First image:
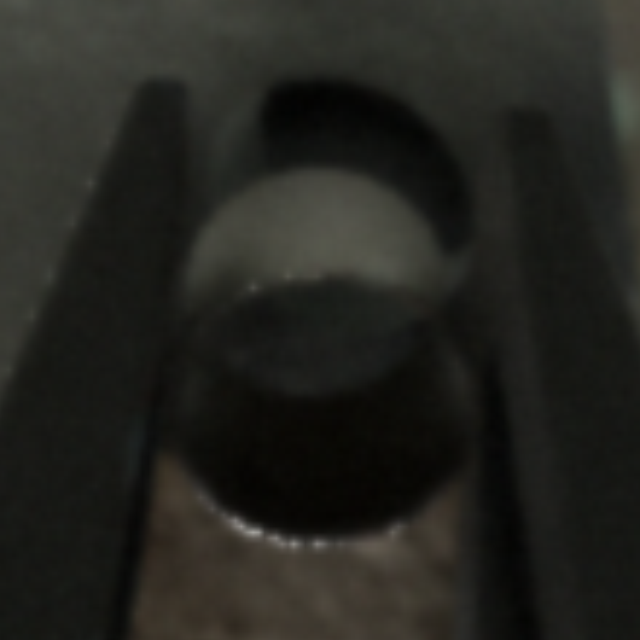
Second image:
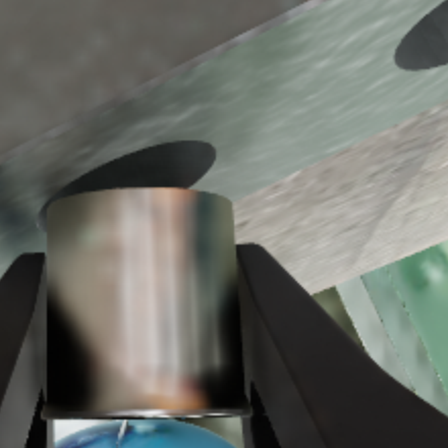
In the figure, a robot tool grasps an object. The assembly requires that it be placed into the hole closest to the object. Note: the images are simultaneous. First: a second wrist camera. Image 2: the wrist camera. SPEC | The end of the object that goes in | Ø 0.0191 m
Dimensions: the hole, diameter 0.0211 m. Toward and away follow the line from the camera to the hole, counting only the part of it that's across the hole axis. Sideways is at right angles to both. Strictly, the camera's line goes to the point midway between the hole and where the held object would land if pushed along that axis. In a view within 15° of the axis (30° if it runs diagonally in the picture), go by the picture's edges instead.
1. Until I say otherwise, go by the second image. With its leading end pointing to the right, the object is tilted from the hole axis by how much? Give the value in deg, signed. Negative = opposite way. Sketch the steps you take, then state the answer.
Leading end at (139, 207)
20 mm back along its center line: (146, 413)
If it were straight, that would be at (219, 396)
The difference has a component of 74.5 px to the left
At about 10.51 px/mm, that's 74.5 / 10.51 = 7.1 mm
Its rear end leans asin(7.1 / 20) = 21° that way, so its leading end points to the right
Answer: 21
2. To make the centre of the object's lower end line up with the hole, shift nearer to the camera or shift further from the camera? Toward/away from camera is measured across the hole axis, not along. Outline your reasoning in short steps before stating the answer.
The second image: leading end at (139, 207), hole at (127, 190)
The first image: leading end at (315, 288), hole at (336, 209)
Let g be the gap along the axis, d the offset away from the second image's camera, and s the offset to the right in the second image
s ≈ 0.5 mm
In the second image it looks 2.1 mm out along the axis: 0.95 g + 0.31 d = 2.1
In the first image it looks 5.6 mm out along the axis: 0.52 g - 0.71 d + 0.47 s = 5.6
Solving: g = 3.8 mm, d = -4.8 mm
Answer: further
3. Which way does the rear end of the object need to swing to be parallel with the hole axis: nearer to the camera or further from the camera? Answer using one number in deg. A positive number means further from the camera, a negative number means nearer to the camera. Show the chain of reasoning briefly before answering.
If it were straight, the object would be seen about 73° from end-on
It's seen about 78° from end-on
Its rear end leans 78 - 73 = 5° further from the camera, so its leading end points nearer to the camera
Answer: -5
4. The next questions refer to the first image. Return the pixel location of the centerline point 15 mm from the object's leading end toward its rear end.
(322, 377)
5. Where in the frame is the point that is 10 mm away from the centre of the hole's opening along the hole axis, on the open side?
(291, 269)
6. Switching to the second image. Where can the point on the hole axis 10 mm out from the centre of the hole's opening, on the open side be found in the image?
(163, 274)
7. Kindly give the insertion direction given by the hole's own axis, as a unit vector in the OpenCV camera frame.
[-0.36, -0.82, 0.44]
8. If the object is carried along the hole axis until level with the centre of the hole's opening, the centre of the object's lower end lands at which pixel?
(125, 175)
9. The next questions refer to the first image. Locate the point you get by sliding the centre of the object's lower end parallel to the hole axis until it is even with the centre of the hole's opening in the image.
(331, 265)
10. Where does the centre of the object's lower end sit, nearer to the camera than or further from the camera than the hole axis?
further
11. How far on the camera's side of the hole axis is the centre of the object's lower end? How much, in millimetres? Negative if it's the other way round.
-4.3
